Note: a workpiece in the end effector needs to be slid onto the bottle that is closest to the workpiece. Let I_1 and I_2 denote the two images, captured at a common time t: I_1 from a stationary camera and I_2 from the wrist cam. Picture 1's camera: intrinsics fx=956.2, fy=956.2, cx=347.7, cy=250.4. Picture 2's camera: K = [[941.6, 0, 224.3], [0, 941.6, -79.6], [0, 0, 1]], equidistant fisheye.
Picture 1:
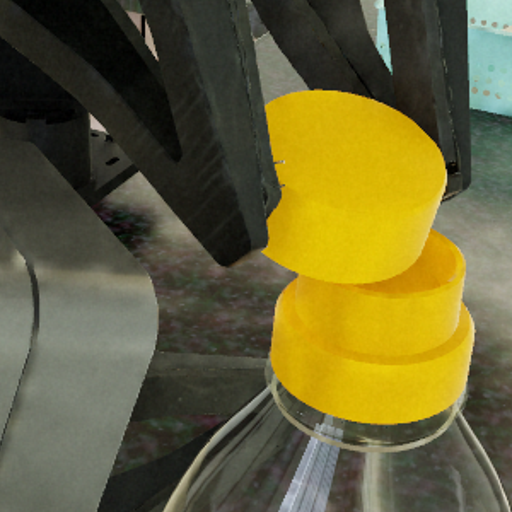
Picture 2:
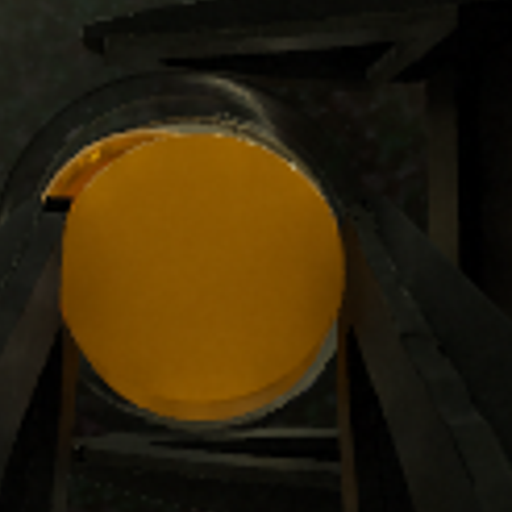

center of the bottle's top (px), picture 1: [384, 251]
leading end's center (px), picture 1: [330, 214]
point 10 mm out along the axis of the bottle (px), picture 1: [393, 192]
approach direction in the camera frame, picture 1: [-0.11, 0.86, 0.49]
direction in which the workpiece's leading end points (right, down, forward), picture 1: [-0.24, 0.72, 0.65]
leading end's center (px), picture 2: [201, 291]
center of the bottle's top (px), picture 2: [141, 246]
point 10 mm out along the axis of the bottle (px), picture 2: [132, 243]
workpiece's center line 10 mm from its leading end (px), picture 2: [200, 269]
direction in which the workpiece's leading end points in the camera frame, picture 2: [-0.01, 0.58, 0.81]
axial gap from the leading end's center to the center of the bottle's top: 5.4 mm
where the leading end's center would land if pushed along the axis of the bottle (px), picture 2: [202, 290]
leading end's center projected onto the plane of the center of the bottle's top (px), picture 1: [326, 246]
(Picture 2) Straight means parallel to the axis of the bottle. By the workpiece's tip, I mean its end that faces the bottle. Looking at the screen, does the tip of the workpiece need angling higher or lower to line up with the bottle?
Higher
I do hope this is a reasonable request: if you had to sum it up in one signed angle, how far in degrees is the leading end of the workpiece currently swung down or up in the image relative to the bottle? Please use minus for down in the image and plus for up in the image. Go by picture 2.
-14°
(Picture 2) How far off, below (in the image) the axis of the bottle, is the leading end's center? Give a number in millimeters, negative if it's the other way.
5.1
